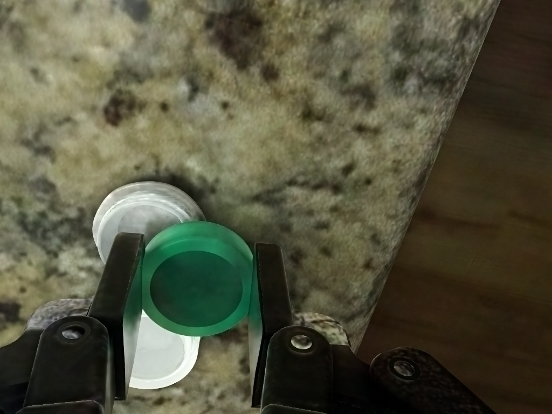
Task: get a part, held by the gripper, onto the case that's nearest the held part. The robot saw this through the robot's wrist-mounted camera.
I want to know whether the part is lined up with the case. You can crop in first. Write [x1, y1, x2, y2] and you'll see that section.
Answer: [20, 104, 330, 414]
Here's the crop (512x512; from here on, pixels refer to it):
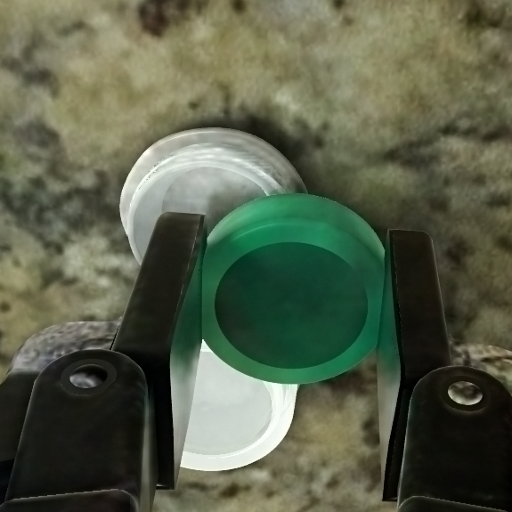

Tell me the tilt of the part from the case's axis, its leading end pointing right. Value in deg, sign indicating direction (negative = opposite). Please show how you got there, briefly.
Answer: Leading end at (294, 275)
10 mm back along its center line: (291, 311)
If it were straight, that would be at (287, 311)
The difference has a component of 3.4 px right
At about 6.54 px/mm, that's 3.4 / 6.54 = 0.5 mm
Its back end leans asin(0.5 / 10) = 3° that way, so its leading end points left
So: -3

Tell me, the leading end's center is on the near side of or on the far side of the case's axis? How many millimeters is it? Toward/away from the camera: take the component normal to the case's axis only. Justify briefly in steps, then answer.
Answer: Leading end at (294, 275), case at (210, 235)
Gap along the axis ≈ 1.7 mm
Pushed straight on, it lands at (295, 270)
Its miss has a component of 13.0 px to the far side
Scale that way ≈ 5.24 px/mm
Offset = 13.0 / 5.24 = 2.5 mm
So: 2.5 mm to the far side

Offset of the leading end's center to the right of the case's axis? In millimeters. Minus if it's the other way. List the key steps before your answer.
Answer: Leading end at (294, 275), case at (210, 235)
Gap along the axis ≈ 1.7 mm
Pushed straight on, it lands at (295, 270)
Its miss has a component of 91.0 px right
Scale that way ≈ 6.22 px/mm
Offset = 91.0 / 6.22 = 14.6 mm
So: +14.6

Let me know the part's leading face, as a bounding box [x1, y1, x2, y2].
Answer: [198, 191, 389, 352]

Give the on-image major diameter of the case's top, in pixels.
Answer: 170

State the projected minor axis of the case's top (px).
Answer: 142

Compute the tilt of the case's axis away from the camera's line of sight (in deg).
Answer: 32
